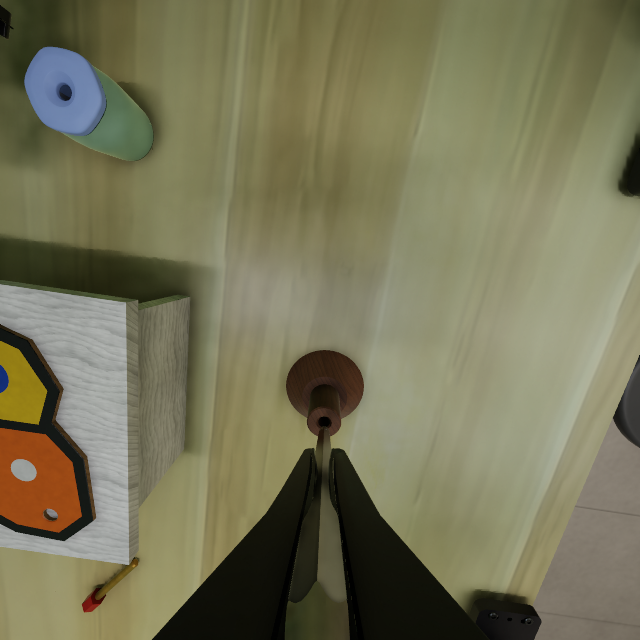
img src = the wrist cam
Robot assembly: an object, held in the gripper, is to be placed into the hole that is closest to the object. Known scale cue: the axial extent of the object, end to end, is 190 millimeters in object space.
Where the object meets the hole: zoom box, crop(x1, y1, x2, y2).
crop(280, 370, 380, 470)
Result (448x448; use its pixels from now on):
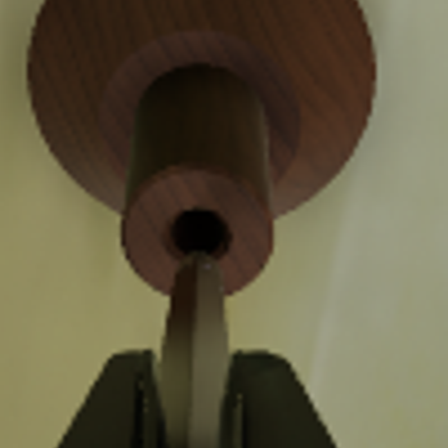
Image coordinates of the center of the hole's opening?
(197, 236)
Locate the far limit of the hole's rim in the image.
(196, 264)
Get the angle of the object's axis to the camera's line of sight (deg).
7°
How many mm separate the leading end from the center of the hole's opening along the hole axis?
5.6 mm
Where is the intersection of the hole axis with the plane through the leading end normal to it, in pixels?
(196, 256)
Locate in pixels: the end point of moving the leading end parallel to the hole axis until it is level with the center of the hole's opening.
(199, 252)
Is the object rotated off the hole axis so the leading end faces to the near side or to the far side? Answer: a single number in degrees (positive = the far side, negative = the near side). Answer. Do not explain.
+28
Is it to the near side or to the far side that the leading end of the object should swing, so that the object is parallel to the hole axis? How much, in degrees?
Near side, 28°
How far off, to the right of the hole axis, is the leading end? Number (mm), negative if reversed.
+0.4
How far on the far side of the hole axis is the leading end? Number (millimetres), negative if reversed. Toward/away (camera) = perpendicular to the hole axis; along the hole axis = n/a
+2.9
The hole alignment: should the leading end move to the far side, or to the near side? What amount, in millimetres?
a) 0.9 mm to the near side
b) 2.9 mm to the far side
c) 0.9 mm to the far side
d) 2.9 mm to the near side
d
